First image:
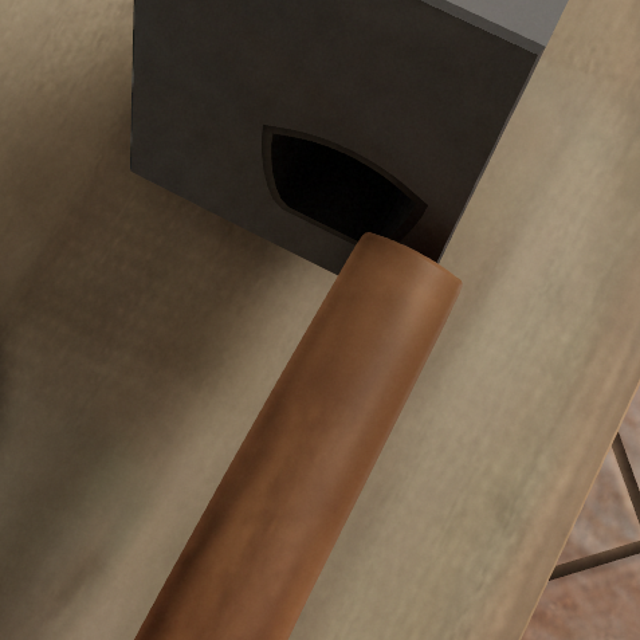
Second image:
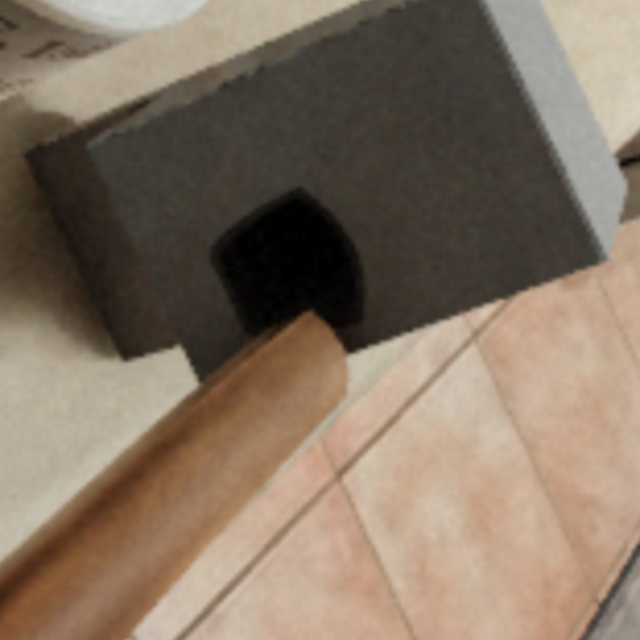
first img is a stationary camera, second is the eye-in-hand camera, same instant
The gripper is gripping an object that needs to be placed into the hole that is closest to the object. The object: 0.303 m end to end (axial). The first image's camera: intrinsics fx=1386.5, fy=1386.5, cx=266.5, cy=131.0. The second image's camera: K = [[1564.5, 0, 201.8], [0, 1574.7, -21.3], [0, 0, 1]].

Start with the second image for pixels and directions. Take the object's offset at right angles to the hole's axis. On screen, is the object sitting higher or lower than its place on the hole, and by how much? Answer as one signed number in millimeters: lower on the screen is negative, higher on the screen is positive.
-11 mm
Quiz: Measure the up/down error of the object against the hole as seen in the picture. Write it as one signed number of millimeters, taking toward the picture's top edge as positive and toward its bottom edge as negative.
-11 mm
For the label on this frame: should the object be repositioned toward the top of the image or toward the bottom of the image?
Top
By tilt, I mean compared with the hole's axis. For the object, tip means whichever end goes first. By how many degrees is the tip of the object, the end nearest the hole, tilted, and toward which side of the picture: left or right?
11° to the right
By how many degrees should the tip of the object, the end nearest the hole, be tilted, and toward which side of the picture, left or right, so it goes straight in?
11° to the left
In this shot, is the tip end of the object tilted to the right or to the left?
It's tilted to the right.
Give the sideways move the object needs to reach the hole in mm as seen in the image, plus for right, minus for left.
-3 mm
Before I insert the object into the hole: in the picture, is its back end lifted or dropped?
Dropped
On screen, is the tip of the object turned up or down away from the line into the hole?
up
